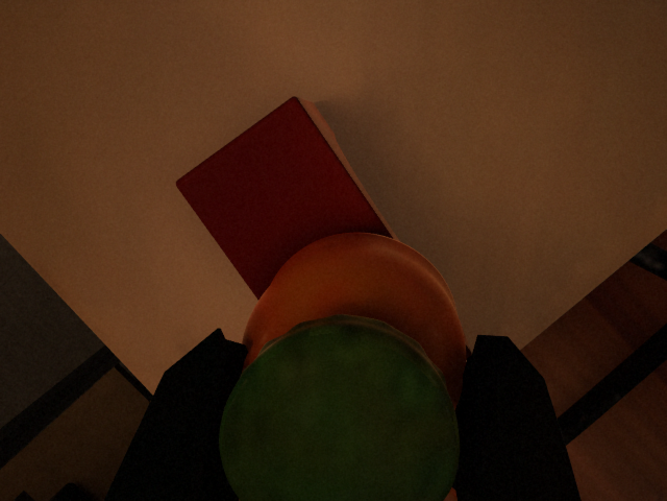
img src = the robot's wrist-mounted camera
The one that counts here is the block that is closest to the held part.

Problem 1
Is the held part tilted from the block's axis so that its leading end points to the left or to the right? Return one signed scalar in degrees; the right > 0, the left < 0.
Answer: 1
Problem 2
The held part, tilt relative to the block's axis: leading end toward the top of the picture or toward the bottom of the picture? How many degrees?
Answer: 5° up
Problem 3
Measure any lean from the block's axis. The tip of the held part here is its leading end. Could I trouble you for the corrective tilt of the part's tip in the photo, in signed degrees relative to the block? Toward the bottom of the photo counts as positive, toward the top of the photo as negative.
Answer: +5°
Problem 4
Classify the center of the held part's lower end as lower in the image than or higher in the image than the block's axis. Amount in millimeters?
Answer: 9.8 mm lower
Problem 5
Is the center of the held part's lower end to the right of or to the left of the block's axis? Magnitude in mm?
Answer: 6.8 mm right
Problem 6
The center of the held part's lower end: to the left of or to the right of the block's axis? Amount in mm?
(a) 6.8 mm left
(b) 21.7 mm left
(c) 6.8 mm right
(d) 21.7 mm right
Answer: c
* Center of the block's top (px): (324, 270)
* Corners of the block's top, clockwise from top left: (171, 182), (294, 92), (475, 357), (351, 433)
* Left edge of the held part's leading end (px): (262, 323)
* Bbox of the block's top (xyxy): [171, 92, 475, 433]
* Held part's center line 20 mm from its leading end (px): (351, 372)
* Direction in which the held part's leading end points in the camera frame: [0.09, -0.26, 0.96]
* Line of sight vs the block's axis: 13°
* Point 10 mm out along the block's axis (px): (319, 282)
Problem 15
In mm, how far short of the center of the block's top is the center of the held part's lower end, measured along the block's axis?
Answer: Unclear when looking along the axis: roughly 0 to 8 mm. A look from the side would help.
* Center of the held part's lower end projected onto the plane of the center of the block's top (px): (359, 321)
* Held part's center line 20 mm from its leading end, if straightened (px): (354, 362)
